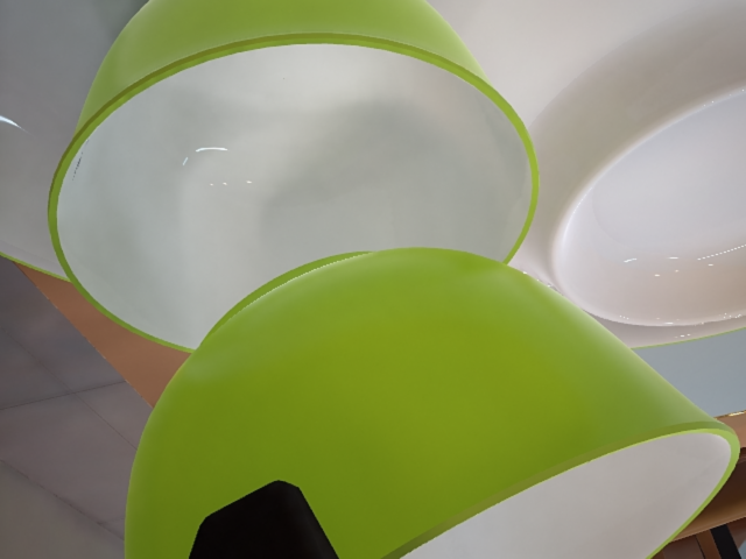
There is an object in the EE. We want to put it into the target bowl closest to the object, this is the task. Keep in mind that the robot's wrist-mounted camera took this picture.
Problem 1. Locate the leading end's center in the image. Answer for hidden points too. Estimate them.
(317, 350)
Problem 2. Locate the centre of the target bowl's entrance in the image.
(305, 238)
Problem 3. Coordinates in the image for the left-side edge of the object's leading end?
(187, 403)
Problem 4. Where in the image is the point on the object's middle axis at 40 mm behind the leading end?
(399, 502)
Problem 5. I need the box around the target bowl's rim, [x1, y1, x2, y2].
[58, 45, 530, 358]
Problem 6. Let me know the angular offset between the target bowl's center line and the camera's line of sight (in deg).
51°
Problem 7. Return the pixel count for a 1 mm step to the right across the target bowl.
4.2
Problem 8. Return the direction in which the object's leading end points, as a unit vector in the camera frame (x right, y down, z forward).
[-0.44, -0.69, 0.57]
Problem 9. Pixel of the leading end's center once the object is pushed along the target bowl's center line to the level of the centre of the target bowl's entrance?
(304, 256)
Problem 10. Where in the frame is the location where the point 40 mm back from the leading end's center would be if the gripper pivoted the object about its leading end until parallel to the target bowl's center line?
(340, 525)
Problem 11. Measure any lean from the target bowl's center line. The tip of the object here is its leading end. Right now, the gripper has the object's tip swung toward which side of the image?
Left
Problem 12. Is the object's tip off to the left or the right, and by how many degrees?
The left, 17°
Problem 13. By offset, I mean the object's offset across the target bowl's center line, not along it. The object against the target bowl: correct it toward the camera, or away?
toward the camera
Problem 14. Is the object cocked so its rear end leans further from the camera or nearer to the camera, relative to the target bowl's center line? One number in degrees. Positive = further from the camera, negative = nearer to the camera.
-3
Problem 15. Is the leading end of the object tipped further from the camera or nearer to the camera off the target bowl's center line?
further
